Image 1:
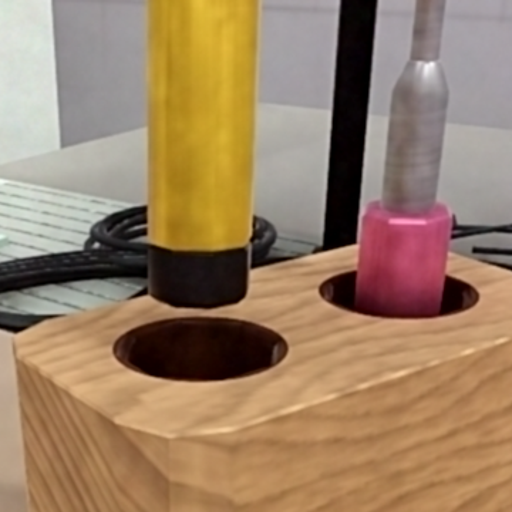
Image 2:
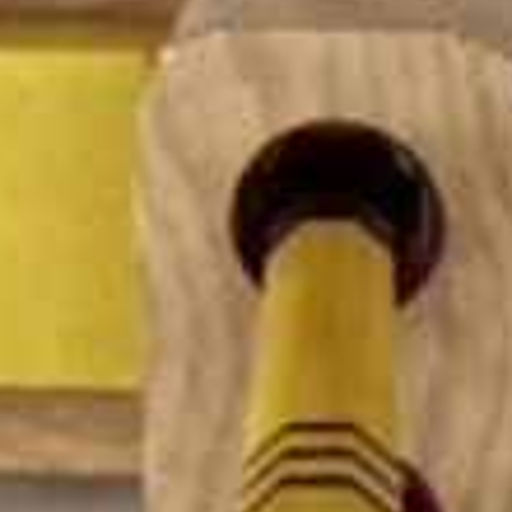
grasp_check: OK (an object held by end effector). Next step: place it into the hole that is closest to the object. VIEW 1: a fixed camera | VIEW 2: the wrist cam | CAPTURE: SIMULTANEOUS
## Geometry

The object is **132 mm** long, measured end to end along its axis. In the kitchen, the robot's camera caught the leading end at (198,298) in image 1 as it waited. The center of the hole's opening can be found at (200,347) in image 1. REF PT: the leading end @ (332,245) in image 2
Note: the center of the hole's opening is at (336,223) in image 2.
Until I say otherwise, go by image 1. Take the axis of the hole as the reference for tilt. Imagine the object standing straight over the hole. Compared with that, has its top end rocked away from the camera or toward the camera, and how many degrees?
Away from the camera, 5 degrees.
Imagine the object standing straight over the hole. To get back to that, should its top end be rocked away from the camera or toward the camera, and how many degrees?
Toward the camera, 5 degrees.
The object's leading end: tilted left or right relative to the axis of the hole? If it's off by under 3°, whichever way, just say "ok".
ok
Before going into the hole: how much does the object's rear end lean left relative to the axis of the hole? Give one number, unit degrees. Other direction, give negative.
-1
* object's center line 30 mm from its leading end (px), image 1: (203,52)
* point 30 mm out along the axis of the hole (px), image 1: (201,116)
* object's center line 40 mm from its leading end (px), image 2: (323,444)
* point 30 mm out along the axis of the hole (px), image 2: (312,338)
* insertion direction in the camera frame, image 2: [0.09, -0.19, 0.98]
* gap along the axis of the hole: 7.0 mm
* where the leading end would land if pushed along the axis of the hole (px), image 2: (336,222)
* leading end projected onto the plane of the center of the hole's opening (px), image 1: (198,347)
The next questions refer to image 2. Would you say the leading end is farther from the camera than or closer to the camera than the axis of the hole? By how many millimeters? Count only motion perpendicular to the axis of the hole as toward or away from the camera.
closer, 0.2 mm
